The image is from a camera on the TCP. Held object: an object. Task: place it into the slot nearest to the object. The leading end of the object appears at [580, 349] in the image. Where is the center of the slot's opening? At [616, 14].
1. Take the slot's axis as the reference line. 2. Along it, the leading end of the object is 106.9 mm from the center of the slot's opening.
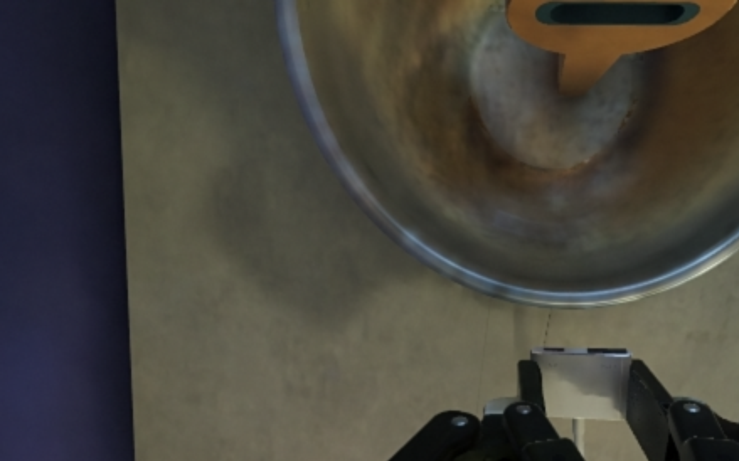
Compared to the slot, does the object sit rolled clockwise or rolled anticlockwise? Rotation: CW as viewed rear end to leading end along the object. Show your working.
Across its leading end, its midline runs from [530, 347] to [632, 350]
Matched to the slot, that would run from [530, 349] to [630, 348]
So it's rolled about 9° anticlockwise
=> anticlockwise

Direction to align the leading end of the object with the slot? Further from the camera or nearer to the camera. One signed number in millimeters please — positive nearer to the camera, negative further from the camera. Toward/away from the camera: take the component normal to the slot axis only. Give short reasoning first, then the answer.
Leading end at [580, 349], slot at [616, 14]
Gap along the axis ≈ 106.9 mm
Pushed straight in, it lands at [594, 23]
Its miss has a component of 7.3 px further from the camera
Scale that way ≈ 1.49 px/mm
Offset = 7.3 / 1.49 = 4.9 mm
=> 4.9

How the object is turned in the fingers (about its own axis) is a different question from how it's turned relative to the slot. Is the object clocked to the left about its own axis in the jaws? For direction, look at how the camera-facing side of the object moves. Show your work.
Across its leading end, its midline runs from [530, 347] to [632, 350]
Square in the fingers, that would run from [530, 349] to [630, 348]
So it's rolled about 9° to the left
=> yes

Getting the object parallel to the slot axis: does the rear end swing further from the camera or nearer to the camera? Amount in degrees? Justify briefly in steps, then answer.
Leading end at [580, 349]
30 mm back along its center line: [578, 422]
If it were straight, that would be at [577, 422]
The difference has a component of 0.2 px nearer to the camera
At about 1.1 px/mm, that's 0.2 / 1.1 = 0.2 mm
Its rear end leans asin(0.2 / 30) = 0° that way
=> 0°

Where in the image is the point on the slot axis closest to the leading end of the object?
[598, 353]
